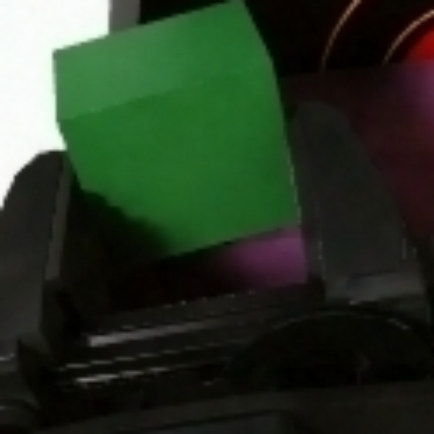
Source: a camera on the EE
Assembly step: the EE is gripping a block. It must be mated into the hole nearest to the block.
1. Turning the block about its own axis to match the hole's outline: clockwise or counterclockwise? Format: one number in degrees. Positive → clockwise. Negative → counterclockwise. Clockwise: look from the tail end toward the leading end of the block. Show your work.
Across its leading end, its midline runs from (108, 229) to (287, 181)
Matched to the hole, that would run from (108, 217) to (290, 193)
So it's rolled about 12° counterclockwise
=> 12

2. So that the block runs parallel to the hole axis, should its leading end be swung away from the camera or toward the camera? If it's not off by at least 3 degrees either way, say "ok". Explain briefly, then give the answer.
If it were straight, the block would be seen about 51° from end-on
It's seen about 51° from end-on
Its tail end leans 51 - 51 = 0°
=> ok

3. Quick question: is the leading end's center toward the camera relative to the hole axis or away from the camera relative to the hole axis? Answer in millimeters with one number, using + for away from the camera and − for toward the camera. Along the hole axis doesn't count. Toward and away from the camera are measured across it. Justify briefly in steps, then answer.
Leading end at (197, 205), hole at (250, 295)
Gap along the axis ≈ 7.2 mm
Pushed straight in, it lands at (204, 231)
Its miss has a component of 72.7 px away from the camera
Scale that way ≈ 3.38 px/mm
Offset = 72.7 / 3.38 = 21.5 mm
=> 21.5

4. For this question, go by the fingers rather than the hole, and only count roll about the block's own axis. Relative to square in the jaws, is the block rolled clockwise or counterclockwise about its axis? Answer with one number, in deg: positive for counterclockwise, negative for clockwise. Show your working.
Across its leading end, its midline runs from (108, 229) to (287, 181)
Square in the fingers, that would run from (107, 222) to (289, 188)
So it's rolled about 7° counterclockwise
=> 7
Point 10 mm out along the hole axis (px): (242, 258)
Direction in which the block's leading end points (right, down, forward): [0.28, 0.75, 0.60]
